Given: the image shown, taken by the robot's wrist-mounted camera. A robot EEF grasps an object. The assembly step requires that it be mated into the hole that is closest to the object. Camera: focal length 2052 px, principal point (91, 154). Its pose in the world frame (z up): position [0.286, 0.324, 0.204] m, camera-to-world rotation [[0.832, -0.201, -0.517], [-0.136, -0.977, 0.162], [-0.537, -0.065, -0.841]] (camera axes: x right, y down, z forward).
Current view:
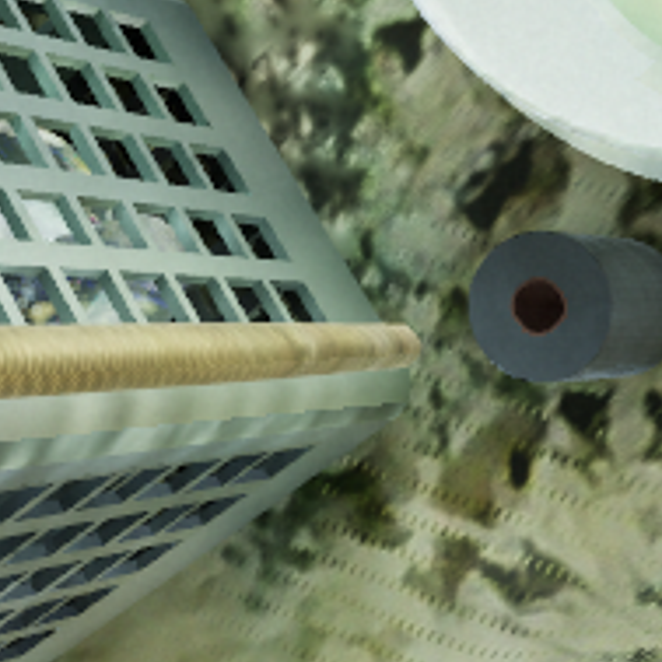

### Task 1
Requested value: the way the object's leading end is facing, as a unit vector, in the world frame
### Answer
[-0.22, 0.03, -0.98]
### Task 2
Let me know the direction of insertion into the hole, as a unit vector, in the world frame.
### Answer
[0.00, 0.00, -1.00]
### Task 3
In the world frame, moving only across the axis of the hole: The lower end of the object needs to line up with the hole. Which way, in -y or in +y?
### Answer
+y
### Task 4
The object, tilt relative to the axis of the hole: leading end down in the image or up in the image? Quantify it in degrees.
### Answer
down, 0.2 degrees
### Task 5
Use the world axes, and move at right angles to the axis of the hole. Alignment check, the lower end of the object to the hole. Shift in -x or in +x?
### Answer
+x
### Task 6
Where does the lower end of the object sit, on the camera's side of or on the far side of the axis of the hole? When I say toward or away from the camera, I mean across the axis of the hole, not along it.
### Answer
far side
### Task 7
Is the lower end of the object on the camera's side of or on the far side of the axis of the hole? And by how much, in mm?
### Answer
far side, 7.3 mm
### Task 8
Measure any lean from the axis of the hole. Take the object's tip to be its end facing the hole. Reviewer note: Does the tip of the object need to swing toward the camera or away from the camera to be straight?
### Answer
The tip needs to swing 12.6° toward the camera.
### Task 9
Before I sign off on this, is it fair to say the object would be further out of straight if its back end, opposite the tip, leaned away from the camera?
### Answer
No
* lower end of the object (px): (400, 346)
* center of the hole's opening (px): (538, 306)
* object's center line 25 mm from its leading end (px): (357, 348)
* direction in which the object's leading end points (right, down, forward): [0.34, 0.08, 0.94]
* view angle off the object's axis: 11.4 degrees
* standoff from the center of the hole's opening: 30.2 mm
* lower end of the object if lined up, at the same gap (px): (453, 306)
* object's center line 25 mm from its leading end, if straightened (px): (313, 349)
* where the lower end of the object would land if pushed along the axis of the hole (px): (489, 343)
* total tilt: 12.6 degrees
